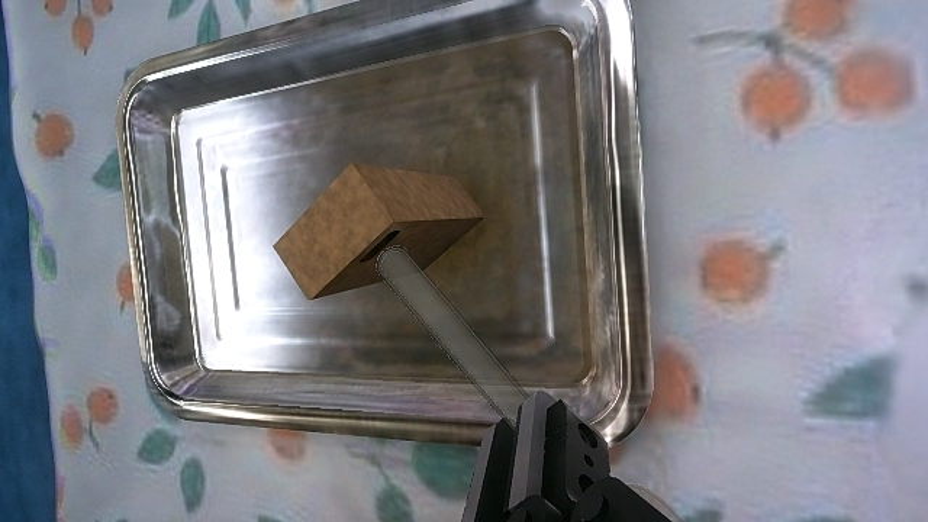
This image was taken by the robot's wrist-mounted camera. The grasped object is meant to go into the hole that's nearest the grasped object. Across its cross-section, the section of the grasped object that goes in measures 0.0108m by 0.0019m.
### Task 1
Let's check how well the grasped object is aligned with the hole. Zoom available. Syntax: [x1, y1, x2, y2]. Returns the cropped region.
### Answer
[300, 210, 460, 370]
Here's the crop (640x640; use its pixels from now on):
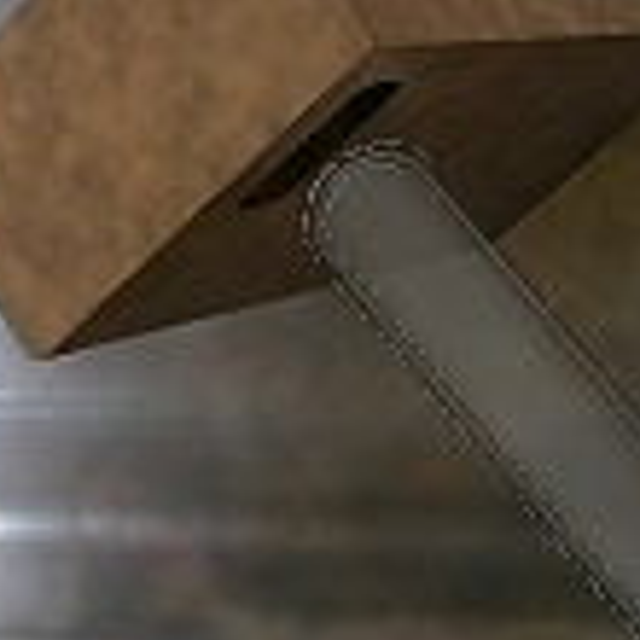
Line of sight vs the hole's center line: 74 degrees
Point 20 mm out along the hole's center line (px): (475, 366)
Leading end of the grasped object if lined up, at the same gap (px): (334, 165)
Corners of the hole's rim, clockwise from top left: (228, 212), (366, 83), (411, 79), (277, 203)
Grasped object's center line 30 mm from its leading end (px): (600, 478)
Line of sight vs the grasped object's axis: 75 degrees
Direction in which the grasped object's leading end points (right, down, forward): [-0.65, -0.75, 0.13]
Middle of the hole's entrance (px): (320, 145)
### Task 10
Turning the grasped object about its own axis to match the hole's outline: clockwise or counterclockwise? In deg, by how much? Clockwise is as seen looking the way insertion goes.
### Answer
Counterclockwise, 25 degrees
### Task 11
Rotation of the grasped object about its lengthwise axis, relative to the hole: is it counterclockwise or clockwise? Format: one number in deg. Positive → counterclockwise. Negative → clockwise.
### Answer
-25
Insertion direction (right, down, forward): [-0.58, -0.80, 0.16]
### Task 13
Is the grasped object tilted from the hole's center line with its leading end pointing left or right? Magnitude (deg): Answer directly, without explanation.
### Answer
Left, 5 degrees
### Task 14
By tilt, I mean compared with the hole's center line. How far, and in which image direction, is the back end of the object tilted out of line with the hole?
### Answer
5° to the right
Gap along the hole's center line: 1.8 mm
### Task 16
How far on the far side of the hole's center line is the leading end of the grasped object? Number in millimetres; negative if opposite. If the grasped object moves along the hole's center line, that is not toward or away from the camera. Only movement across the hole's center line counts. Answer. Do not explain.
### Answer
-0.1
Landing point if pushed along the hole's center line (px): (321, 144)
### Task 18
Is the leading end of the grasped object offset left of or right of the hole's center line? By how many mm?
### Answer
Right, 0.1 mm
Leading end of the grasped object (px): (335, 164)
